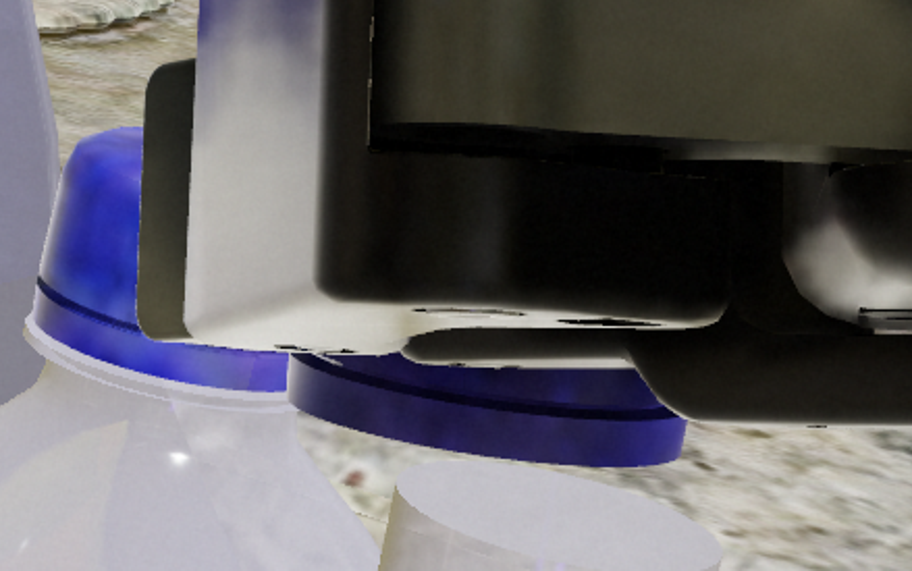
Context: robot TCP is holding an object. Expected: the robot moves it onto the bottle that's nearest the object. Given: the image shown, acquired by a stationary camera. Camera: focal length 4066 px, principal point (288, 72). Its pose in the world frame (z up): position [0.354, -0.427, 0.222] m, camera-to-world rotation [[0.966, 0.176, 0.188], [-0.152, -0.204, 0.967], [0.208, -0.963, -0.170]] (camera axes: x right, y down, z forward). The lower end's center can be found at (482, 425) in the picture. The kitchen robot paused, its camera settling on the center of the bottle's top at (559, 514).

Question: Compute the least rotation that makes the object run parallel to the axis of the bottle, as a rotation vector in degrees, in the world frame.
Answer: [6, 3, 0]

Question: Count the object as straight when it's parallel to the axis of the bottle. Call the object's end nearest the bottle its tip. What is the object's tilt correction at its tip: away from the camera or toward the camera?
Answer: The tip needs 5° away from the camera.

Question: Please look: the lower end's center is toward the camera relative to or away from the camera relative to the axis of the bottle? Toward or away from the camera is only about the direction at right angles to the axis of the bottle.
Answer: toward

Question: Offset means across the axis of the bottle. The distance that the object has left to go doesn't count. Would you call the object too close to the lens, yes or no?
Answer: Yes

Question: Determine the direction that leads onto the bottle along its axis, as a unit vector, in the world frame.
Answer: [0.00, 0.00, -1.00]

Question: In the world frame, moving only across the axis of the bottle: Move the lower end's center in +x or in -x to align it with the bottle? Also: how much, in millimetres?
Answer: 8 mm +x

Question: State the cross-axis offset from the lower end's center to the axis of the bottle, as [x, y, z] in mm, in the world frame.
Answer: [8.4, 3.0, 0.0]

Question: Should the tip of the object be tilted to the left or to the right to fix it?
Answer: The tip should be tilted to the left.

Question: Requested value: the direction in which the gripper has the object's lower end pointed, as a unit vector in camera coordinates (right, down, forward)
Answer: [-0.15, 0.99, 0.08]

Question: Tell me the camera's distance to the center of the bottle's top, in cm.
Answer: 32.0 cm

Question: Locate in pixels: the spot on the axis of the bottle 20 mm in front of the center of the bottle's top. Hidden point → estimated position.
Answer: (616, 269)

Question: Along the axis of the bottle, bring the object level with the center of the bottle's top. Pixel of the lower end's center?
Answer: (463, 509)

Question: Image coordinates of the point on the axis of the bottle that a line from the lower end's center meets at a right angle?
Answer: (578, 431)
